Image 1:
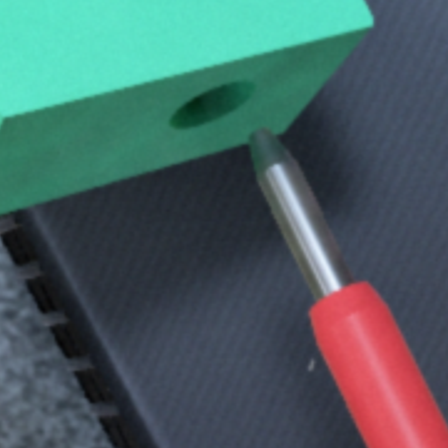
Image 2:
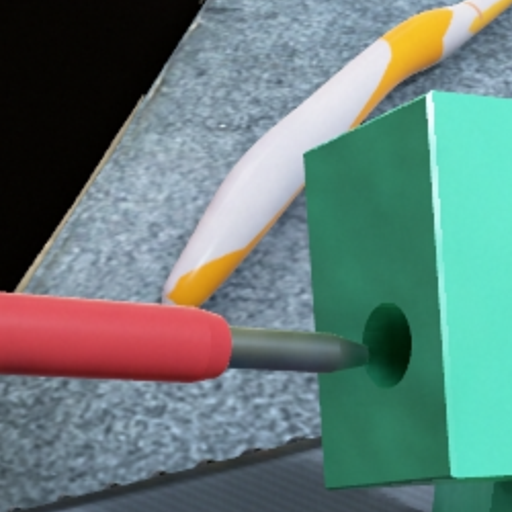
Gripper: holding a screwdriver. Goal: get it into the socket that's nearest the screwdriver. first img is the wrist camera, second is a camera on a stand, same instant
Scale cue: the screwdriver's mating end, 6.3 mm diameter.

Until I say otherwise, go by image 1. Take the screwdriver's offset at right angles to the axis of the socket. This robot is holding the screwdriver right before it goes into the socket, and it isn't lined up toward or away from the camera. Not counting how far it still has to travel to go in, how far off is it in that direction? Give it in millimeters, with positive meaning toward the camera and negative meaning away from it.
+1.7 mm
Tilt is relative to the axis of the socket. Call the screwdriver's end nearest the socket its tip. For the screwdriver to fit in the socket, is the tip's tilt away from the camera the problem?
Yes
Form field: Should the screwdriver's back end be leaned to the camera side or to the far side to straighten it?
The back end should be leaned 4.5° to the far side.
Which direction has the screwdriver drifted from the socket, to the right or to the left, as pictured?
It has drifted to the right.
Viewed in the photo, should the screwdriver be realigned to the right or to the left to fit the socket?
Left
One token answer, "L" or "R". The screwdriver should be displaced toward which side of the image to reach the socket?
L
